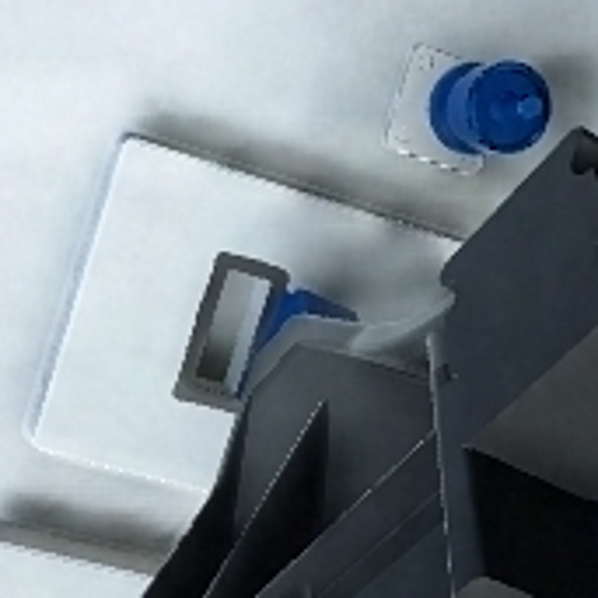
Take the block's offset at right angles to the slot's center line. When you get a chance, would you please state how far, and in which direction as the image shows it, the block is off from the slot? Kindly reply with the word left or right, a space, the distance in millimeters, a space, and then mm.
right 6.9 mm
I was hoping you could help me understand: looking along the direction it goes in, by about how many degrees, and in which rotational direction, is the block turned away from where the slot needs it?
7.1° clockwise
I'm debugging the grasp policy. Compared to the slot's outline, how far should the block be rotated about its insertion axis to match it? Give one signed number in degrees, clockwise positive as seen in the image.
-7.1°
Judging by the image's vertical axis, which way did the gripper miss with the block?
Down
